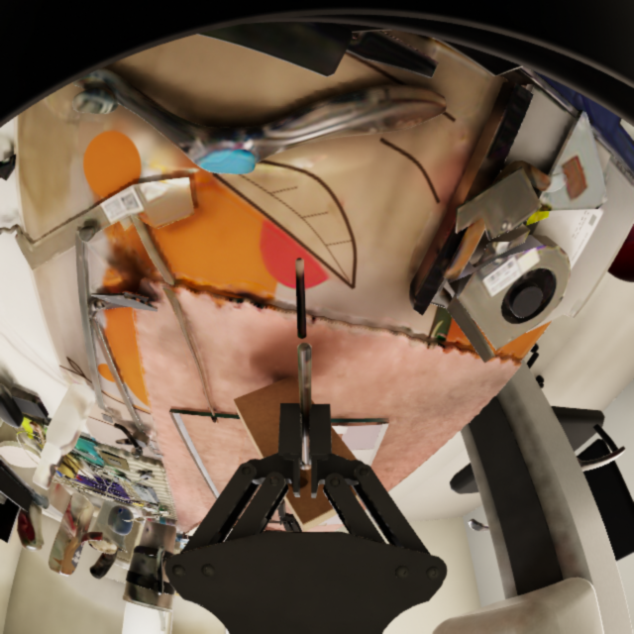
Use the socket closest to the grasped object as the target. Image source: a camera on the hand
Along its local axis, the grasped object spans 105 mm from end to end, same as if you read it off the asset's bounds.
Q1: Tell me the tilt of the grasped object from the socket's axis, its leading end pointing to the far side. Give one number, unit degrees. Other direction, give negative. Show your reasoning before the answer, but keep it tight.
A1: Leading end at (305,462)
50 mm back along its center line: (303,398)
If it were straight, that would be at (303,402)
The difference has a component of 3.1 px to the far side
At about 2.16 px/mm, that's 3.1 / 2.16 = 1.4 mm
Its back end leans asin(1.4 / 50) = 2° that way, so its leading end points to the near side
Answer: -2

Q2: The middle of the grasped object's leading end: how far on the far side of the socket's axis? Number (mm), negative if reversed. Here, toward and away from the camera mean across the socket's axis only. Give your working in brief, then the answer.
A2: Leading end at (305,462), socket at (297,478)
Gap along the axis ≈ 27.5 mm
Pushed straight in, it lands at (306,483)
Its miss has a component of 6.0 px to the near side
Scale that way ≈ 1.59 px/mm
Offset = 6.0 / 1.59 = 3.8 mm
Answer: -3.8

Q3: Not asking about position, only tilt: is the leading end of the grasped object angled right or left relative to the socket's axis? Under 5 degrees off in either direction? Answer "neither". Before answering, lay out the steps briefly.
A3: Leading end at (305,462)
50 mm back along its center line: (303,398)
If it were straight, that would be at (303,402)
The difference has a component of 0.6 px right
At about 2.75 px/mm, that's 0.6 / 2.75 = 0.2 mm
Its back end leans asin(0.2 / 50) = 0° that way
Answer: neither

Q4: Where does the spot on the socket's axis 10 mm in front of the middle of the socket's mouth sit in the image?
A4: (296,471)

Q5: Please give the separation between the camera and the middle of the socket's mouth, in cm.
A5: 18.6 cm

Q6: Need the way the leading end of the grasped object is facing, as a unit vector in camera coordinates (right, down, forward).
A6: [-0.01, 0.81, 0.59]

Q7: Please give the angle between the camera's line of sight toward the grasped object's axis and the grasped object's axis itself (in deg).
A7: 28
